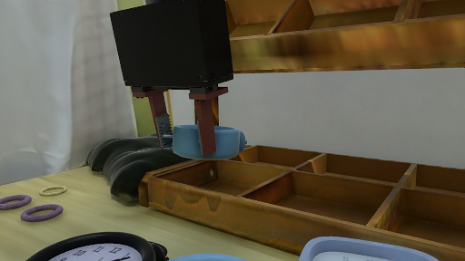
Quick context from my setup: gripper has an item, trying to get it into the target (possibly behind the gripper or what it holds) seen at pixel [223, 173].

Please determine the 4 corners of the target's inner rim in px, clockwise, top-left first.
(154, 177), (214, 158), (288, 170), (236, 196)
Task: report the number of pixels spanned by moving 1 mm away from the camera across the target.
0.2
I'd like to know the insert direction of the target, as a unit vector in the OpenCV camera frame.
[0.01, 0.99, 0.15]
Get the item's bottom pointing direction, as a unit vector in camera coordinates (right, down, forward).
[-0.06, 1.00, 0.08]
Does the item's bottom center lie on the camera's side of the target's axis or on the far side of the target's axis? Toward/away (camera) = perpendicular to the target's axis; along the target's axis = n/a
Far side
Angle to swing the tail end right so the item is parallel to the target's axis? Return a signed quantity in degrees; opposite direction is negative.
-4
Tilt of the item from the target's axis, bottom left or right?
Left
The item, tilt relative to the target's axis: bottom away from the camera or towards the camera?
Towards
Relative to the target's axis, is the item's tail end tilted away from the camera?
Yes
